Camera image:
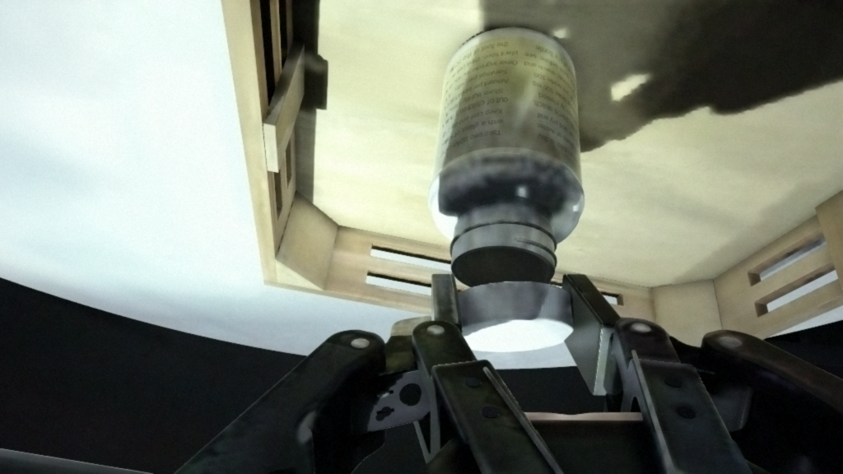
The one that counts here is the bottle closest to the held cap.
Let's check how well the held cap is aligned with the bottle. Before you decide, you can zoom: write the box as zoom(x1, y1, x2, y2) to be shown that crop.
zoom(420, 190, 620, 390)
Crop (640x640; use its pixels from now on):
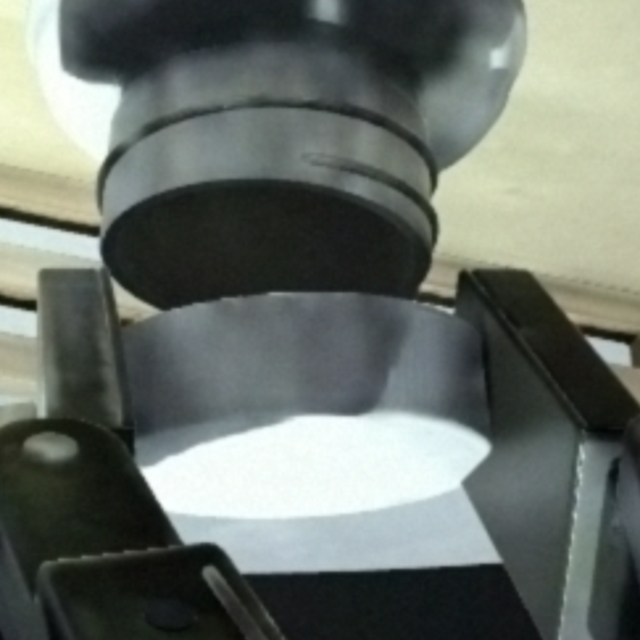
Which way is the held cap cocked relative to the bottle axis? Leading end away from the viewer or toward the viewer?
Toward
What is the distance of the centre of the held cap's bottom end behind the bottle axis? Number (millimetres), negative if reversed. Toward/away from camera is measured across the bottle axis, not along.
-0.1
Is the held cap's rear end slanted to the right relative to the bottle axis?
Yes
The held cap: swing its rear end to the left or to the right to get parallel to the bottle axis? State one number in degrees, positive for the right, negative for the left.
-6
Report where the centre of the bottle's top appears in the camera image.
(262, 261)
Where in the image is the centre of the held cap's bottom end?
(281, 361)
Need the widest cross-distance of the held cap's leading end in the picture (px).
399 px
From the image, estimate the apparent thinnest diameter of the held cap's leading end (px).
126 px
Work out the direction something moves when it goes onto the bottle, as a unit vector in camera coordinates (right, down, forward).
[0.11, -0.85, 0.52]
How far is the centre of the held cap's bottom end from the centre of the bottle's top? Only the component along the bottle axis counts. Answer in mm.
11.6 mm
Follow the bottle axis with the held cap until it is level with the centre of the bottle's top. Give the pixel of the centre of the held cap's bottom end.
(284, 261)
